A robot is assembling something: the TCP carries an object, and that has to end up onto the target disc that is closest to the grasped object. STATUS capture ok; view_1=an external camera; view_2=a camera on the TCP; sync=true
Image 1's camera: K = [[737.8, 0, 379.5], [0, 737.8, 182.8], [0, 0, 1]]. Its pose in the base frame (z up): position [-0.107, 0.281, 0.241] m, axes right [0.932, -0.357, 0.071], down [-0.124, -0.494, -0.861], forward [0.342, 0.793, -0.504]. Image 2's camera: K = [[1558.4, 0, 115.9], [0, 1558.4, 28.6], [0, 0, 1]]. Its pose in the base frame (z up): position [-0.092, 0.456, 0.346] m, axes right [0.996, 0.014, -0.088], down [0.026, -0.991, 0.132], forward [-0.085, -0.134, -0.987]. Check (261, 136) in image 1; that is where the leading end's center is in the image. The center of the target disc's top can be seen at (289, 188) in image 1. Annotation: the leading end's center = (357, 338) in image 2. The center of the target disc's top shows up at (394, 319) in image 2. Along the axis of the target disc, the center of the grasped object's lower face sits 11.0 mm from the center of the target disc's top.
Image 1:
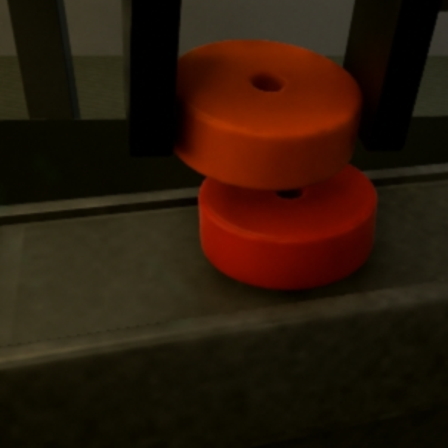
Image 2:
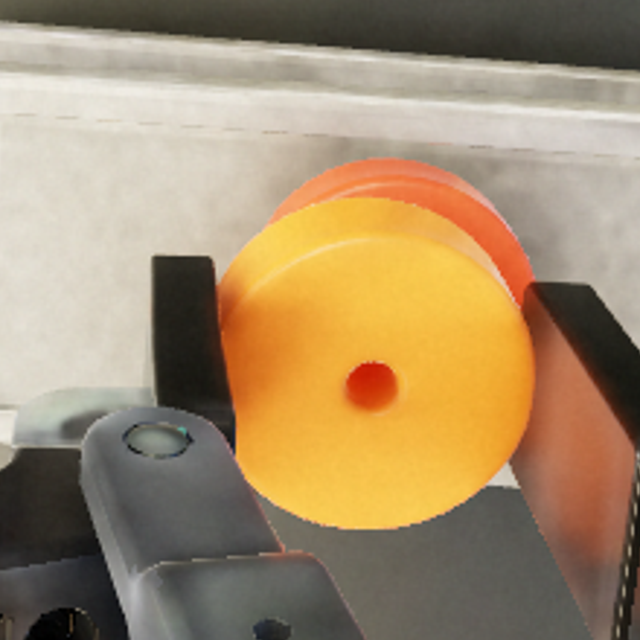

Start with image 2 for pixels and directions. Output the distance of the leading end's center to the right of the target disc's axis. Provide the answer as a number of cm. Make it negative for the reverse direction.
-0.4

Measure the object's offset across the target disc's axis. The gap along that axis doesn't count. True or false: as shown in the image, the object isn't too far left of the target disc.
False

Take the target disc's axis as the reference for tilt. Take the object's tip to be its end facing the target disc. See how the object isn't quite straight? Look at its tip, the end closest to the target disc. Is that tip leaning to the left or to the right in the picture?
Left

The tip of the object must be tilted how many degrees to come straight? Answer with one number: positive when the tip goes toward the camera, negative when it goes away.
-8°

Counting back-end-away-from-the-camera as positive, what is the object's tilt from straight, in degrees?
8 degrees

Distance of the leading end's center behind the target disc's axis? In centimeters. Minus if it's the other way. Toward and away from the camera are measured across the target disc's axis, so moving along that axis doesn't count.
-0.2
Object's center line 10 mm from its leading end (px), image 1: (267, 89)
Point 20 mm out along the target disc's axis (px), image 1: (290, 92)
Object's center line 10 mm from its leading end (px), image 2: (371, 381)
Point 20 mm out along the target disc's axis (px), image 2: (410, 380)
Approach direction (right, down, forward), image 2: [0.09, -0.13, 0.99]
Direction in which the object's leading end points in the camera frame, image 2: [0.01, -0.26, 0.97]
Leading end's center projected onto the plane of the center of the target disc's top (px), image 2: (351, 307)
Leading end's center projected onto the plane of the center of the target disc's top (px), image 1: (262, 188)
